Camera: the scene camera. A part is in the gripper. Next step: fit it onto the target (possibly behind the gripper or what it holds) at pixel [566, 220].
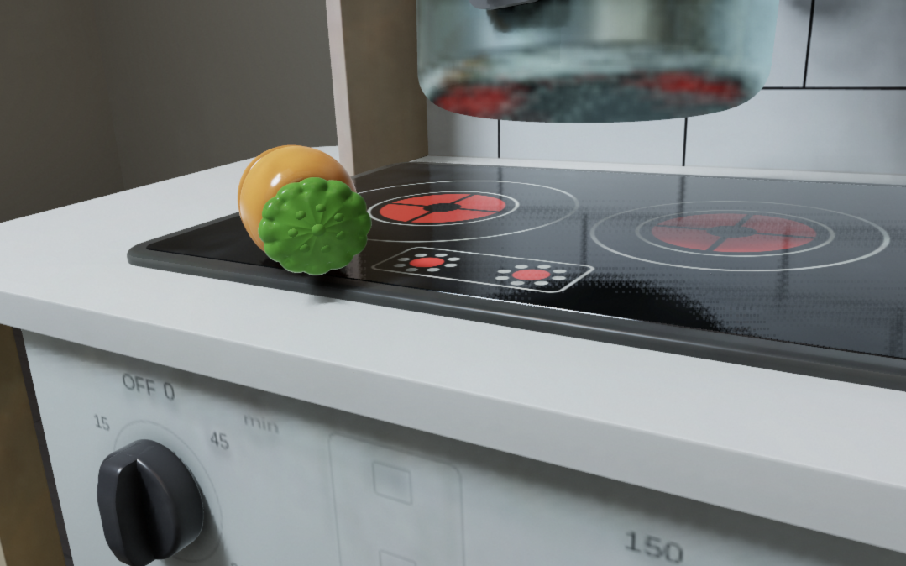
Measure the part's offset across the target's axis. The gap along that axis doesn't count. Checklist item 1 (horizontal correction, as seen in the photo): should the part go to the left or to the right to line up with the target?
Left

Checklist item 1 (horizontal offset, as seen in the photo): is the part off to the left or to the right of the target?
Right

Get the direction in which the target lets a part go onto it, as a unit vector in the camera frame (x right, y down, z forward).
[0.07, 0.93, 0.35]

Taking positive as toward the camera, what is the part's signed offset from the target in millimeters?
+19 mm

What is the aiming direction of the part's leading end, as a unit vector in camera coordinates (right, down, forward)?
[-0.02, 0.99, 0.13]

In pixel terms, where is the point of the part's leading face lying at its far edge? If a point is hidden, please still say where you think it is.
(582, 124)

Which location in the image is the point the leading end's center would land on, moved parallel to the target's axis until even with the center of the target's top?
(583, 234)

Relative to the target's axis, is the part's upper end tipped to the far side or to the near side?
far side

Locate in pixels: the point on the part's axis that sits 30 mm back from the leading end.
(589, 12)

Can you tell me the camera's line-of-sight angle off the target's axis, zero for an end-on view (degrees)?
76 degrees

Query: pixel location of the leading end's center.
(584, 107)
